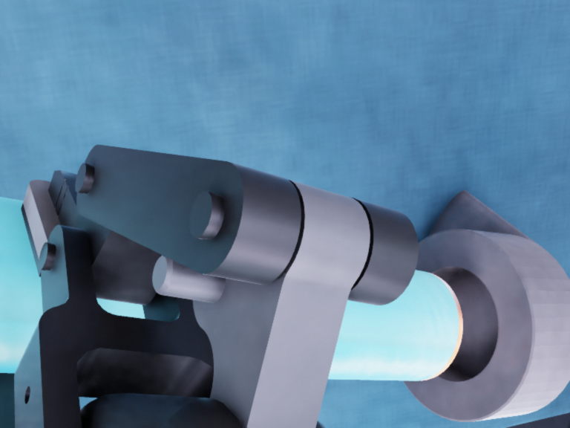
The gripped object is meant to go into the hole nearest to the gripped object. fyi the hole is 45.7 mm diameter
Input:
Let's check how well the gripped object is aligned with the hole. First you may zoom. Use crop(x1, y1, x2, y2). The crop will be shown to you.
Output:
crop(260, 128, 560, 428)
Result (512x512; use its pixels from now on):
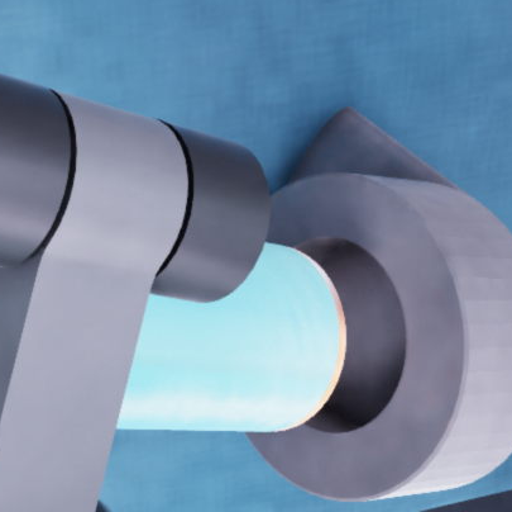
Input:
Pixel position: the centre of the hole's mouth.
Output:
(326, 333)
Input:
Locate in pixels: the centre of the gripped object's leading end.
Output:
(271, 336)
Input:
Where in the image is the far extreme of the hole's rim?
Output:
(256, 334)
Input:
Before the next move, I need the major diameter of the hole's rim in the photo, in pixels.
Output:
197 px
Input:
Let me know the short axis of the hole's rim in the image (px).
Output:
148 px
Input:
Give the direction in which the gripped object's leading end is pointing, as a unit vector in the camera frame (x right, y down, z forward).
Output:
[0.77, 0.17, 0.61]
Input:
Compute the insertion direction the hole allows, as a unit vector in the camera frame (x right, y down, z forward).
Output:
[0.82, 0.08, 0.56]
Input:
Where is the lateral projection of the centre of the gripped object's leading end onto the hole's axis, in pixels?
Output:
(271, 334)
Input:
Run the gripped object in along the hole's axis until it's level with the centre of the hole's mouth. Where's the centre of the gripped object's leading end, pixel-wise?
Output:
(325, 336)
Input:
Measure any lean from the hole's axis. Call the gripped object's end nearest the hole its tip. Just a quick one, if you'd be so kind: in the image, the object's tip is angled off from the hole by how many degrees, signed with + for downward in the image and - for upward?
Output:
+4°
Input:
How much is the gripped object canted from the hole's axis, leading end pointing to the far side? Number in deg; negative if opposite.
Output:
5
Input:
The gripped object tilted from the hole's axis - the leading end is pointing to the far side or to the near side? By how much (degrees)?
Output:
Far side, 5°
